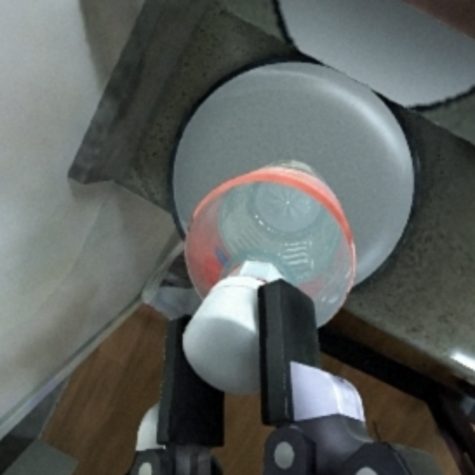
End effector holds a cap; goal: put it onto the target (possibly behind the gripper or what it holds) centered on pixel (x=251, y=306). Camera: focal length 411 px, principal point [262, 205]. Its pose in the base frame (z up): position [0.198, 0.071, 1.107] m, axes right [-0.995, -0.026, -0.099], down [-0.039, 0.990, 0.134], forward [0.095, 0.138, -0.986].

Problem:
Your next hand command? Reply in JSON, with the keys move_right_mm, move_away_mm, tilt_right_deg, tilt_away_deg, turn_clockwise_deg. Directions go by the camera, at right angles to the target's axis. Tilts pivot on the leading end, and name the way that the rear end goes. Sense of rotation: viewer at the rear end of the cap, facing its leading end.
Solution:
{"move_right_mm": -0.3, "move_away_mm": 0.4, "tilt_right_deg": 7, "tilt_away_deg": -18, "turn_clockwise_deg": 0}
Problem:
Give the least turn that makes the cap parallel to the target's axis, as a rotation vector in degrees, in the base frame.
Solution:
[15, -12, 0]
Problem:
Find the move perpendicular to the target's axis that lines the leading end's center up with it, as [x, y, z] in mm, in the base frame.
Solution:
[0.4, 0.3, 0.0]
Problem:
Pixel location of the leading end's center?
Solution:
[249, 315]
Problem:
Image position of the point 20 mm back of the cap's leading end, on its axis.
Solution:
[226, 357]
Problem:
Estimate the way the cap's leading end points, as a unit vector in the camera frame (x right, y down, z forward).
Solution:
[0.30, -0.38, 0.87]
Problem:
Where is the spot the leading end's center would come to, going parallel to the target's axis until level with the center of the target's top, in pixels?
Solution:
[252, 306]
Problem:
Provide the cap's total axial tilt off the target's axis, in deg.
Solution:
19.4 deg
